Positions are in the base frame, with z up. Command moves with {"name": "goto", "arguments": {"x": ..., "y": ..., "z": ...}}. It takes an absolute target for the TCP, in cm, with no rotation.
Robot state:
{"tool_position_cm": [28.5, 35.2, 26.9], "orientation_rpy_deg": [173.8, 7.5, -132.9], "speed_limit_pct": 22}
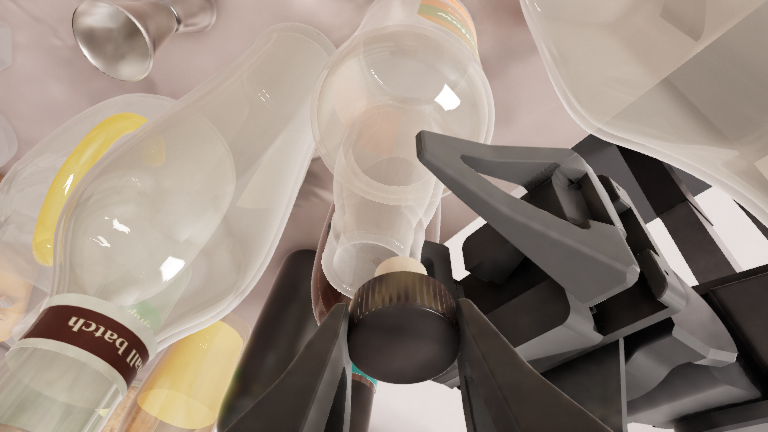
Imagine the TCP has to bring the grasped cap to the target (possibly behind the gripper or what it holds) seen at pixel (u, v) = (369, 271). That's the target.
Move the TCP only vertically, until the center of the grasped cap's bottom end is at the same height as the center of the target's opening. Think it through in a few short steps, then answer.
Now at [28.5, 35.2, 26.9]
Move by [0.0, 0.0, -0.3]
x: 28.5 + 0.0 = 28.5
y: 35.2 + 0.0 = 35.2
z: 26.9 - 0.3 = 26.6
Answer: {"name": "goto", "arguments": {"x": 28.5, "y": 35.2, "z": 26.6}}
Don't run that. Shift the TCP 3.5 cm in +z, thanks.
{"name": "goto", "arguments": {"x": 28.5, "y": 35.2, "z": 30.4}}
